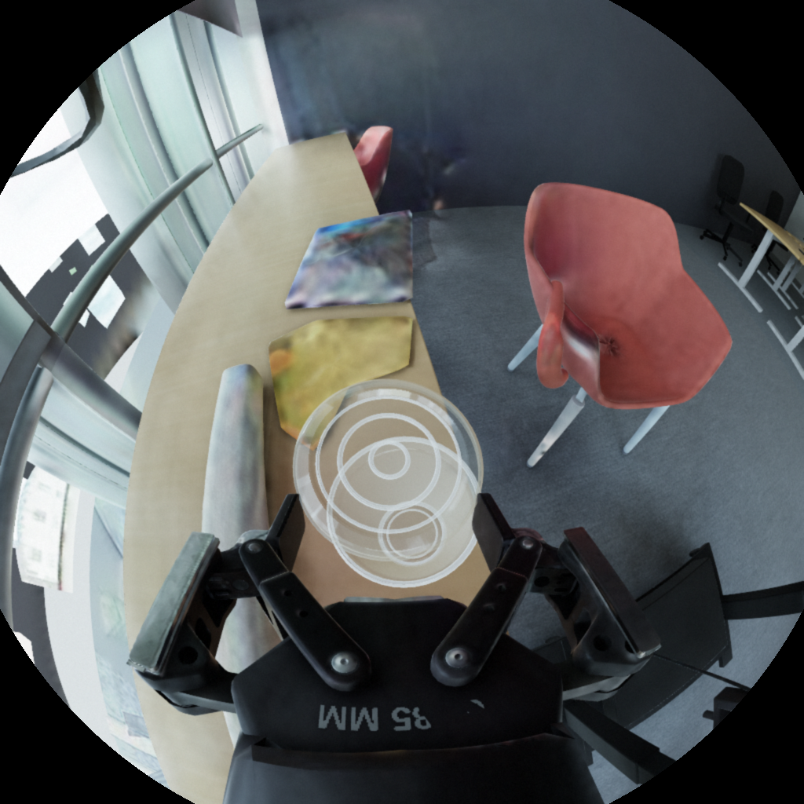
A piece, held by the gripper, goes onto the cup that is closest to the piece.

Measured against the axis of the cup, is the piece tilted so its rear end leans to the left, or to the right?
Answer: Right

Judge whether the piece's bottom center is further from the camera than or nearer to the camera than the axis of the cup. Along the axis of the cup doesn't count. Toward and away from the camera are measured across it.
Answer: Further

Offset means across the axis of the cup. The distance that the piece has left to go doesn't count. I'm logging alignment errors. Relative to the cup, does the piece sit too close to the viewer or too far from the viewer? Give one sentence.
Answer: It sits too far from the viewer.

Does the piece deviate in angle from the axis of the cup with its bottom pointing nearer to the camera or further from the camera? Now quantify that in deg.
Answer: Further, 4°

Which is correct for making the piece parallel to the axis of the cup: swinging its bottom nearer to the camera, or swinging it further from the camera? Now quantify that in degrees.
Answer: Nearer, 4°

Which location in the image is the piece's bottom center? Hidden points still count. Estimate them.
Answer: [388, 464]

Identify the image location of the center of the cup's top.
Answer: [403, 508]

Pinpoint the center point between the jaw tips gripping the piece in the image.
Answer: [388, 498]

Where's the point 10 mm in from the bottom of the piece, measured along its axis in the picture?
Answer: [389, 457]

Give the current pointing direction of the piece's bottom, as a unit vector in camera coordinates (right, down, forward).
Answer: [-0.09, 0.50, 0.86]

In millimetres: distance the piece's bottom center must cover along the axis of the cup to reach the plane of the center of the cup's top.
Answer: Unclear when looking along the axis: about 22 to 42 mm. A look from the side would settle it.

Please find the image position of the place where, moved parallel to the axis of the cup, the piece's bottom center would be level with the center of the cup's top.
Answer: [394, 481]

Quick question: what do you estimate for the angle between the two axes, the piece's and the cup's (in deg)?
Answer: 10°
